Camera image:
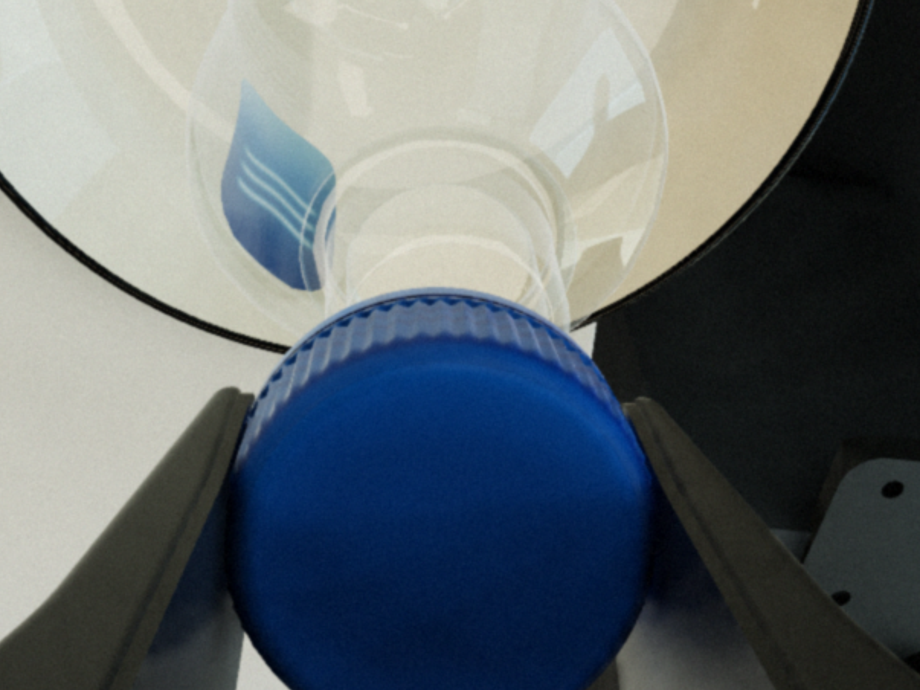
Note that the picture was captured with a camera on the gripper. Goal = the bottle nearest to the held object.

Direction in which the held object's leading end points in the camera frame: [-0.07, -0.24, 0.97]
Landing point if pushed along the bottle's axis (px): (417, 257)
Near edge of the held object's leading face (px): (415, 286)
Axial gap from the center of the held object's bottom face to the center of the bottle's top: 34.9 mm

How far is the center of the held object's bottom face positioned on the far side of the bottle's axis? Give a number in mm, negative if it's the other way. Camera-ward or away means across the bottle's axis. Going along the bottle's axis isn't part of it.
-9.9

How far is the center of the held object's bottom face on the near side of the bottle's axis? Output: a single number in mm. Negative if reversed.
+9.9
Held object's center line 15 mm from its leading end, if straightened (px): (447, 611)
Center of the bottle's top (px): (448, 333)
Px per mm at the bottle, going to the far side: 7.6

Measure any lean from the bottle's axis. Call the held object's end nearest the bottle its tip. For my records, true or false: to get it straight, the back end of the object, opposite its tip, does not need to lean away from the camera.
False

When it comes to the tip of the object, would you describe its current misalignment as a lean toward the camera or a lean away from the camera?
Away
